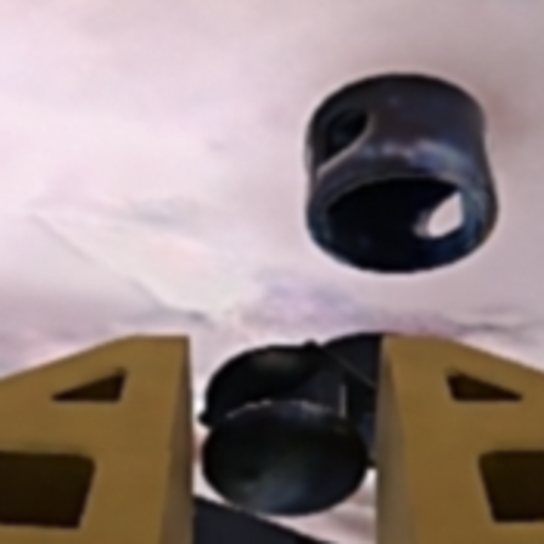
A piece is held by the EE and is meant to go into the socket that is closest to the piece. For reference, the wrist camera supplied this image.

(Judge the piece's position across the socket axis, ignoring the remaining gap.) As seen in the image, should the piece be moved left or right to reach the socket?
Right
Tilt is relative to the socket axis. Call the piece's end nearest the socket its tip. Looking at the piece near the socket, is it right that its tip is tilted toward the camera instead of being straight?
No
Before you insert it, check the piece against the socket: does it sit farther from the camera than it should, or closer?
Farther
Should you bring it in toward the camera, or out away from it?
In toward the camera
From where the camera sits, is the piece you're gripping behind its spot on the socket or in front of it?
Behind
